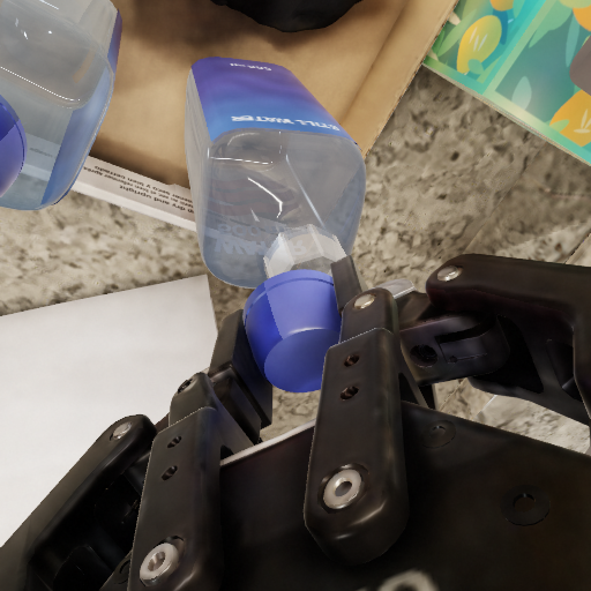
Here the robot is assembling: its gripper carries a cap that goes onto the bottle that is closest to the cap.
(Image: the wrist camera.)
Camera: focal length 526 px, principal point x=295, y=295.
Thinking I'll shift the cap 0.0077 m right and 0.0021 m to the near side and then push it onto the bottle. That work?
Not yet. Swing the cap's tail end 2 degrees right and 4 degrees to the near side, pivoting on its leading end. Then make that move, and slide it straight on.
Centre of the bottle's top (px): x=315, y=289
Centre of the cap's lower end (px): x=295, y=309
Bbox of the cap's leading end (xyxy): [242, 267, 346, 346]
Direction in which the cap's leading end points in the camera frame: [-0.19, -0.64, 0.74]
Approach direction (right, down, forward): [-0.20, -0.58, 0.79]
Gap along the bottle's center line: 0.0033 m
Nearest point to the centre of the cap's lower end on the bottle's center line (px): x=317, y=295
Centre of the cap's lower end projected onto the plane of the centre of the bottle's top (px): x=293, y=303
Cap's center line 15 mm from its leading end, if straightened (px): x=306, y=342
